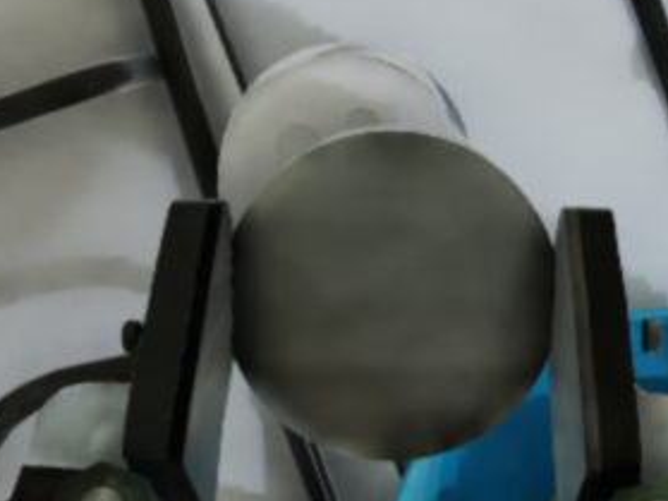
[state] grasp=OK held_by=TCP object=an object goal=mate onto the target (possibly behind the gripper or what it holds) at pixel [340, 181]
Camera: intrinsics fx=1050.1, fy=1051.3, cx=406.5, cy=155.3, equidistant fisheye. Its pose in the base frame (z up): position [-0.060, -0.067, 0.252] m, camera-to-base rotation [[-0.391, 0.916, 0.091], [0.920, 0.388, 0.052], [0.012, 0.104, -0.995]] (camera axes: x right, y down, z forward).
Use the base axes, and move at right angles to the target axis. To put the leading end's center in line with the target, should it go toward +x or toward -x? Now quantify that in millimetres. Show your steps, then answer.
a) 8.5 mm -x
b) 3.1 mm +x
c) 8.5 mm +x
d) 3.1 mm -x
Move to the right ≈ -7.8 mm, along [-0.39, 0.92, 0.00]
Move toward the bottom of the picture ≈ -12.5 mm, along [0.92, 0.39, 0.00]
x: -7.8 × -0.39 + -12.5 × 0.92 = -8.5 mm
Final answer: a

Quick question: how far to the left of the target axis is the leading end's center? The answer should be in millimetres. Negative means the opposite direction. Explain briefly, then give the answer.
Leading end at [391, 281], target at [340, 181]
Gap along the axis ≈ 14.3 mm
Pushed straight on, it lands at [391, 261]
Its miss has a component of 50.4 px to the right
Scale that way ≈ 6.44 px/mm
Offset = 50.4 / 6.44 = 7.8 mm
Final answer: -7.8

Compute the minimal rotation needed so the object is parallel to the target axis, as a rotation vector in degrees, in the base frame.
[0, 1, 0]

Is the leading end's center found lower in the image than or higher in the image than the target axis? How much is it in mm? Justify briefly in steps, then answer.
Leading end at [391, 281], target at [340, 181]
Gap along the axis ≈ 14.3 mm
Pushed straight on, it lands at [391, 261]
Its miss has a component of 79.7 px toward the bottom of the picture
Scale that way ≈ 6.36 px/mm
Offset = 79.7 / 6.36 = 12.5 mm
Final answer: lower, 12.5 mm

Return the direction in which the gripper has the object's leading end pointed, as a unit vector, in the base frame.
[0.01, 0.01, -1.00]
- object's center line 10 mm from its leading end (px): [391, 297]
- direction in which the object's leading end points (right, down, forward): [-0.01, -0.09, 1.00]
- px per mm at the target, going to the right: 6.5
